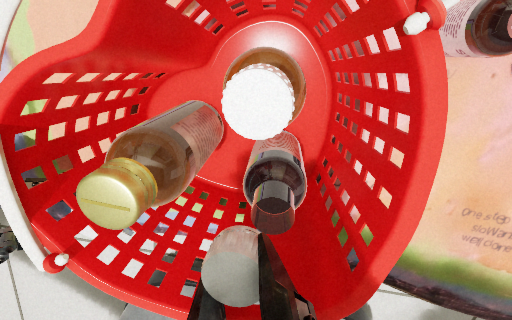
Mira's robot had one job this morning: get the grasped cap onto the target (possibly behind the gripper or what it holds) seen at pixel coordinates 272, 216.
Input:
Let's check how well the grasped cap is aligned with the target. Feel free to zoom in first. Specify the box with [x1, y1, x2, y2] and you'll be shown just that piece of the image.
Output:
[180, 170, 330, 320]
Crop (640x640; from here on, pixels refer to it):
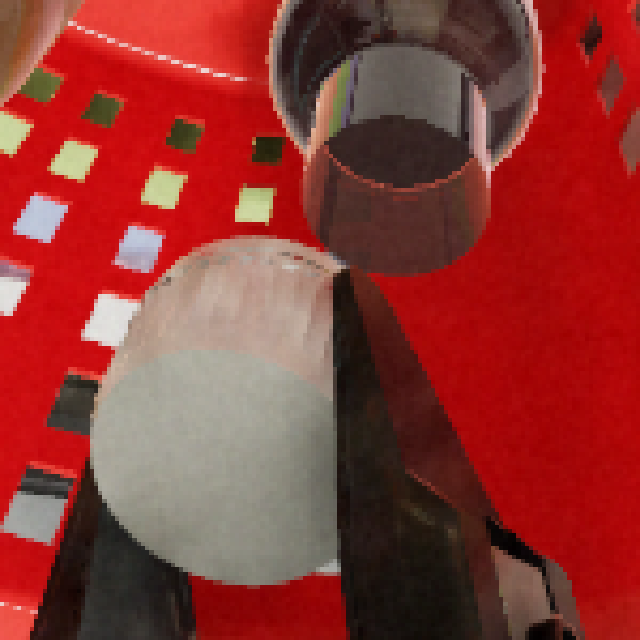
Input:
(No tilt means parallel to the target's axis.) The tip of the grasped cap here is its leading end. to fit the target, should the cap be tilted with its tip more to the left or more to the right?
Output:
left
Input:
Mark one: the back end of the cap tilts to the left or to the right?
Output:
left
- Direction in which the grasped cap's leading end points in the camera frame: [0.16, -0.30, 0.94]
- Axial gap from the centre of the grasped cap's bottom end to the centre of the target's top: 14 mm
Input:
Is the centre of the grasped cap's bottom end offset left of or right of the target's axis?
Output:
Left
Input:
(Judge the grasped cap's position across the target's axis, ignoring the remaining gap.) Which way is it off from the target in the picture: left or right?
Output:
Left
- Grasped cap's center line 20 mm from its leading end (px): (229, 465)
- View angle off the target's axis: 35 degrees
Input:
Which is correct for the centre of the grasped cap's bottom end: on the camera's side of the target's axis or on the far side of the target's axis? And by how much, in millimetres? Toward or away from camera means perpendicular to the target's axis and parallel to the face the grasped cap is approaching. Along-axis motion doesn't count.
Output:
Far side, 14 mm
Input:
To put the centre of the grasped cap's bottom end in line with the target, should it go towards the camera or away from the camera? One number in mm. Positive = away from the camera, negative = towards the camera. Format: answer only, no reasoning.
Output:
-14
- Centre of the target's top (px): (395, 199)
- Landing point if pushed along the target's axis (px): (283, 272)
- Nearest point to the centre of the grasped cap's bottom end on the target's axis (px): (391, 269)
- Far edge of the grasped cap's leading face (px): (255, 448)
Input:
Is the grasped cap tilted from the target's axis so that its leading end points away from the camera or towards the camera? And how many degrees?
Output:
Away, 4 degrees
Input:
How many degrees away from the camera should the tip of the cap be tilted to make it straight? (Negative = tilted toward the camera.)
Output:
-4°
